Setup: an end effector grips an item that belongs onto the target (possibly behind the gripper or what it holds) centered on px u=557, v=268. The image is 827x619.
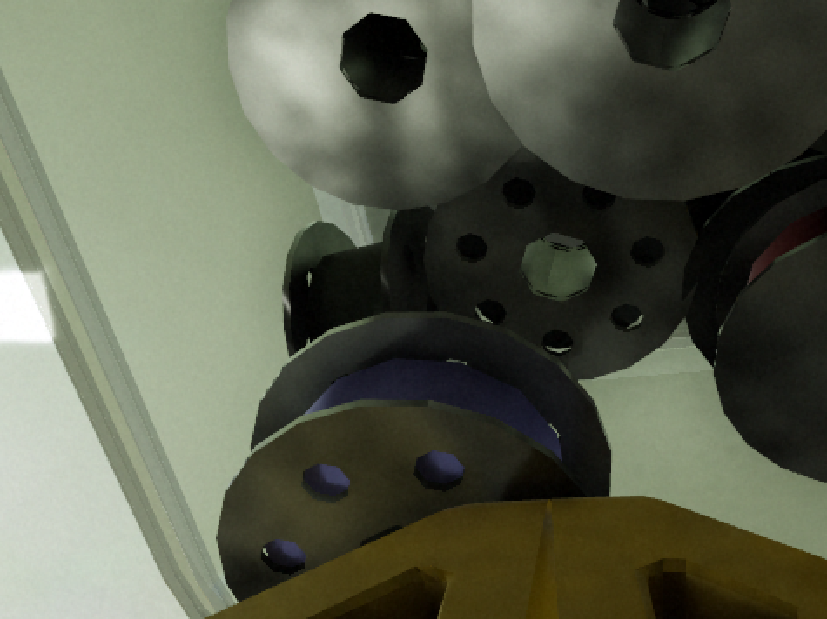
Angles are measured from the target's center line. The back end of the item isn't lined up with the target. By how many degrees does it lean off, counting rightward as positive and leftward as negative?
+4°
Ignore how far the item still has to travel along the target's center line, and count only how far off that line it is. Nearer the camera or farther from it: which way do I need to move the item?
Farther from it.
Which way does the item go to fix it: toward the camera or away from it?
Away from the camera, 2.1 mm.
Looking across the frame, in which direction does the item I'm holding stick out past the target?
To the left.
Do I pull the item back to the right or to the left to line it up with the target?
right
